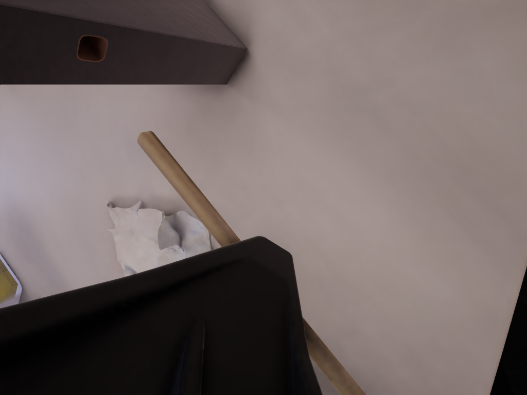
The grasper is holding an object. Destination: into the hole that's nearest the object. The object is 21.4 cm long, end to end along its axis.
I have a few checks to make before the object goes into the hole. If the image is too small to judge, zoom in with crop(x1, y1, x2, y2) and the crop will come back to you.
crop(0, 0, 260, 260)
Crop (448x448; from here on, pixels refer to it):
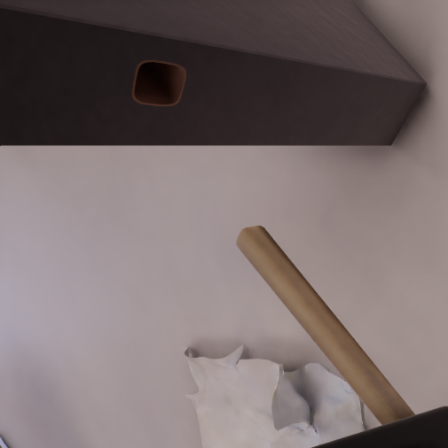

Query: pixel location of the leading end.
(248, 234)

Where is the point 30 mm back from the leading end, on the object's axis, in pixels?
(367, 381)

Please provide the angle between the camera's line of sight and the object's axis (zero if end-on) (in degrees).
61 deg

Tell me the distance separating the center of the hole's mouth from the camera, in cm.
10.0 cm

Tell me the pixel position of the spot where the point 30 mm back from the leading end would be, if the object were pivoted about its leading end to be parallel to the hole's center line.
(366, 381)

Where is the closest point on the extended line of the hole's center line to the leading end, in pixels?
(270, 220)

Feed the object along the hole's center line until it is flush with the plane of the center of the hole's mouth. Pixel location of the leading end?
(137, 96)

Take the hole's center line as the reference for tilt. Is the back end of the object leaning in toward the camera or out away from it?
away

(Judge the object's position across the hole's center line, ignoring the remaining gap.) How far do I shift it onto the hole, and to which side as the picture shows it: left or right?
4.1 mm to the right

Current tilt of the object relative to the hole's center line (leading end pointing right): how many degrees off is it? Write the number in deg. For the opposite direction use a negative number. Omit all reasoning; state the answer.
0

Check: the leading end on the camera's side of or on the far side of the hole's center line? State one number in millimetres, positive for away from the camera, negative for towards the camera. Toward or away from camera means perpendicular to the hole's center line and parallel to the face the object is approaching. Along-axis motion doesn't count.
-0.2
